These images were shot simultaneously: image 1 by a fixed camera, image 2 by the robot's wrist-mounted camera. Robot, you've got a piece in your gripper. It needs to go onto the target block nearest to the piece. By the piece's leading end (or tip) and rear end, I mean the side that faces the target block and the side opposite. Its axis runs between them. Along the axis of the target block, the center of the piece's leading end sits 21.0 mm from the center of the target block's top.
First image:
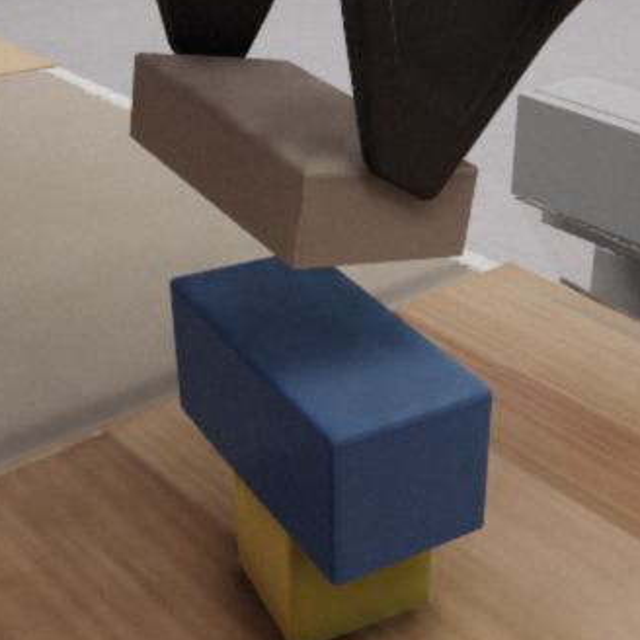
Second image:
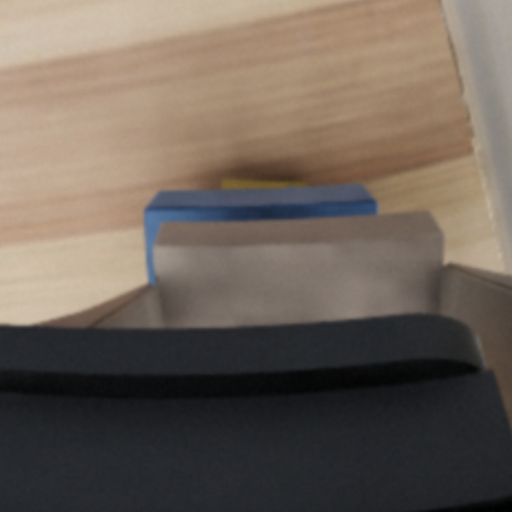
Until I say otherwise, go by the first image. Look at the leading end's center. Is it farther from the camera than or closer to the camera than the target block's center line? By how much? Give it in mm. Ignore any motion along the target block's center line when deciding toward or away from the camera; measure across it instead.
Farther, 6.1 mm
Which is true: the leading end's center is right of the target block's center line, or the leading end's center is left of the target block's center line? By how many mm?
Left, 4.8 mm
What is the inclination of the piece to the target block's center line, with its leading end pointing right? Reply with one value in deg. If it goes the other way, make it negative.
-8
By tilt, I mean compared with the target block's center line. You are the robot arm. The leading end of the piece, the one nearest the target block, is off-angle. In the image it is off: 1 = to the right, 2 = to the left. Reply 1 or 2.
2
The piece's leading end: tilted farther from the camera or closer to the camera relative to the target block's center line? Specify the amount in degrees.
Closer, 4°
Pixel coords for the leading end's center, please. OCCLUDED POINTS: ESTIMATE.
(285, 191)
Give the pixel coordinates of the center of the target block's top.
(319, 327)
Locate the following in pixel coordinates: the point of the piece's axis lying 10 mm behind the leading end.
(292, 129)
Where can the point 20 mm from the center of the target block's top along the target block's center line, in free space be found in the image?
(317, 212)
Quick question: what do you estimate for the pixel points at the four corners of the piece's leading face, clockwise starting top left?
(127, 134), (279, 135), (466, 256), (292, 270)
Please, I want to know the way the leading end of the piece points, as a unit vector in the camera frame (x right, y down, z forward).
[-0.18, 0.90, 0.41]
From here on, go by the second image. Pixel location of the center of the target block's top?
(262, 259)
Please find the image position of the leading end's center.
(298, 276)
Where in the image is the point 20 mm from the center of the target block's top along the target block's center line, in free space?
(263, 282)
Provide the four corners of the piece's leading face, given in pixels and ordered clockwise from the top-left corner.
(159, 221), (431, 209), (428, 319), (168, 332)
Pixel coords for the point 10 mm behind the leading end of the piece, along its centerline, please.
(301, 295)
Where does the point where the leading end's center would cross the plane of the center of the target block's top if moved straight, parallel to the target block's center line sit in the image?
(293, 252)
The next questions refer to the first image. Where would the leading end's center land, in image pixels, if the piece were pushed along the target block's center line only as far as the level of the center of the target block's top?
(289, 310)
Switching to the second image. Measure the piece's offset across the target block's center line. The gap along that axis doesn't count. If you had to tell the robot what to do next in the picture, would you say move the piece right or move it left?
I'd say move it left.
